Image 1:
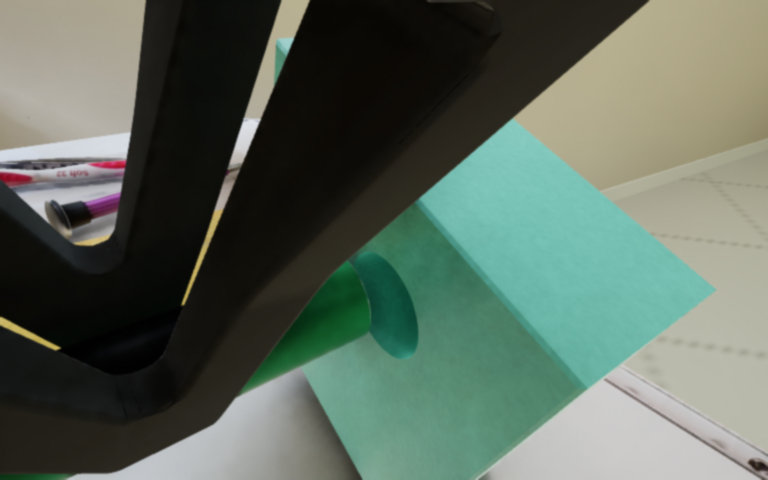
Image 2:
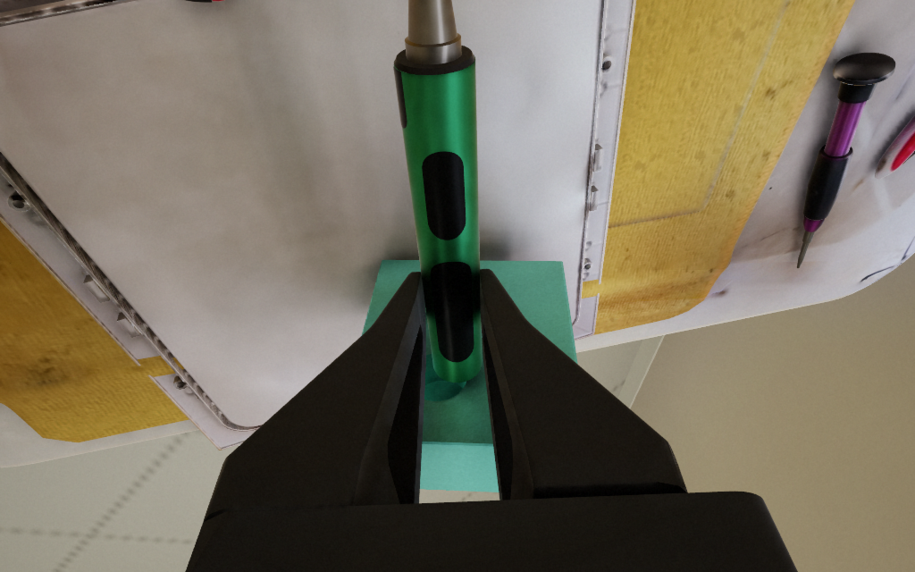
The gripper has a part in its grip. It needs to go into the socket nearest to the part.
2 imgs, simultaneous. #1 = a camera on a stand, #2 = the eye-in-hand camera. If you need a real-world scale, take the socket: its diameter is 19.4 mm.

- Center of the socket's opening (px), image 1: (382, 305)
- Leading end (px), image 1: (349, 293)
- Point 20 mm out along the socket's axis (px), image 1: (273, 354)
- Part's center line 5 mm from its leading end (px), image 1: (324, 303)
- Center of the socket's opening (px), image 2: (437, 375)
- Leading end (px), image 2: (457, 364)
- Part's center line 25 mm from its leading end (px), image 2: (453, 310)
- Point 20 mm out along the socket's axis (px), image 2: (433, 335)
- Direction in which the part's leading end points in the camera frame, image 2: [0.05, 0.73, 0.68]
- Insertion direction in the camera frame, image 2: [0.04, 0.73, 0.68]
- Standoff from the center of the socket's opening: 2.4 mm
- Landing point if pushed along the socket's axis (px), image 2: (458, 368)
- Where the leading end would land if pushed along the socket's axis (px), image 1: (360, 289)
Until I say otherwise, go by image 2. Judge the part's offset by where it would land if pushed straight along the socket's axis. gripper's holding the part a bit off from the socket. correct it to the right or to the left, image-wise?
to the left
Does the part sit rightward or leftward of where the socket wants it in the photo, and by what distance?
Rightward, 6.8 mm
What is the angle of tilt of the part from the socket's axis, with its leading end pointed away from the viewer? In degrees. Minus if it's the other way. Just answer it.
-0.4
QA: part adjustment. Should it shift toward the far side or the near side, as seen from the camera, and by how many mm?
Near side, 2.2 mm
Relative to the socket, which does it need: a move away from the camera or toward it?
toward
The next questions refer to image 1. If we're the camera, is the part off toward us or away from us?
away from us
